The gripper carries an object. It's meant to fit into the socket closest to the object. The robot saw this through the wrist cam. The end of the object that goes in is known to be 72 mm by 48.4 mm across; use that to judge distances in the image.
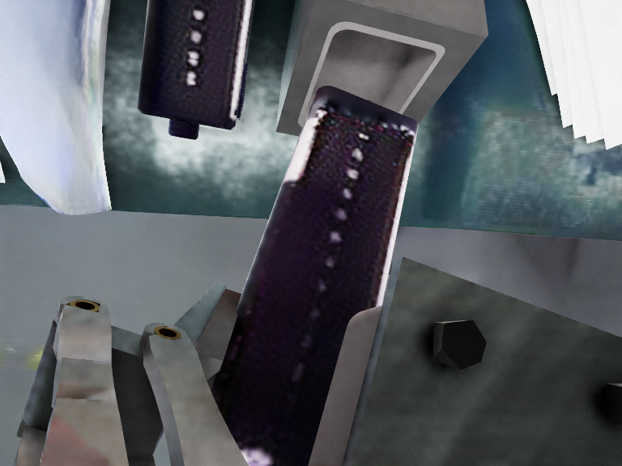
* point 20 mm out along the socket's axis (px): (360, 124)
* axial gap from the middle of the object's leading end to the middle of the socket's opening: 27.9 mm
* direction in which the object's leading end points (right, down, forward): [0.26, -0.85, 0.45]
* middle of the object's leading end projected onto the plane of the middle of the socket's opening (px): (348, 101)

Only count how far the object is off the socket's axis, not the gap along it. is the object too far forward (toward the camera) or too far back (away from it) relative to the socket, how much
too far back, 7.1 mm

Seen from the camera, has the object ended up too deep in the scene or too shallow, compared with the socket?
Too deep

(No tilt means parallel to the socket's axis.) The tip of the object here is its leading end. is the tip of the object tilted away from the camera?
yes

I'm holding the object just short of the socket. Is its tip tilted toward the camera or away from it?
Away from the camera.
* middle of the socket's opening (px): (361, 92)
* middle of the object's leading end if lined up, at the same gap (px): (360, 137)

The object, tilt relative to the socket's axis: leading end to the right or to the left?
right

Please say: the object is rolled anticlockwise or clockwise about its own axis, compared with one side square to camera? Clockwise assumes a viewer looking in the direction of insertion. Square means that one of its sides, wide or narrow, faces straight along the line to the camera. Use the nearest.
clockwise
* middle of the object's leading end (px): (346, 145)
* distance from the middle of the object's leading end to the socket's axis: 9.9 mm
